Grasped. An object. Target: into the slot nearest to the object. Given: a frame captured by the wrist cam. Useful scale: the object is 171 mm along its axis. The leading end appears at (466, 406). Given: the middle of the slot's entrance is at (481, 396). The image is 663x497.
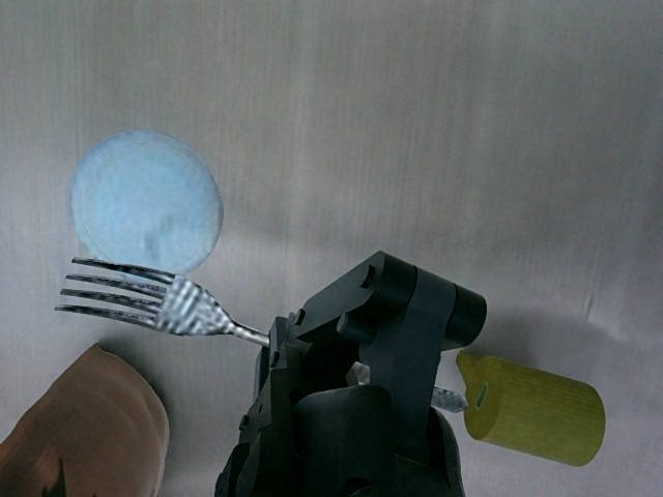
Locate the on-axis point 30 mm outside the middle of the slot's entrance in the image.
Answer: (422, 379)
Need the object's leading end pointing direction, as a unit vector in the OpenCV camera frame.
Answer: [0.88, 0.37, 0.29]
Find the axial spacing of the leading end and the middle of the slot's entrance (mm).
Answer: 9 mm
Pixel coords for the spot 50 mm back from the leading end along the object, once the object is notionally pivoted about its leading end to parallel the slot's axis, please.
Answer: (361, 377)
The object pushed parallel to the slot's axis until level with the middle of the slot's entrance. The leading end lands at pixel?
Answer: (485, 412)
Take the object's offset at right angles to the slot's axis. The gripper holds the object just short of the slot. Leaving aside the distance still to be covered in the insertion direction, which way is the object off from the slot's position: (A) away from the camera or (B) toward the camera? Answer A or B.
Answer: B
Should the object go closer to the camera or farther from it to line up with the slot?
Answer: Farther
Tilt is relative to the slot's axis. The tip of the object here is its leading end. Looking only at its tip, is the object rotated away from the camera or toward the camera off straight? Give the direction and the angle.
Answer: Away from the camera, 13.3°
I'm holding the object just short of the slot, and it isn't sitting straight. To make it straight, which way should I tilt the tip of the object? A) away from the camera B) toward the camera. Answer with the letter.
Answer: B
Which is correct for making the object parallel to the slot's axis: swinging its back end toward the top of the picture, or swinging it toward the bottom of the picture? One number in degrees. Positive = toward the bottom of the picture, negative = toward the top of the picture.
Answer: 2.7
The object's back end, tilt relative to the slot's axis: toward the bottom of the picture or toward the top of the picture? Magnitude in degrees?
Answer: Up, 2.7 degrees
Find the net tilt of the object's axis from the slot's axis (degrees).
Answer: 13.6 degrees
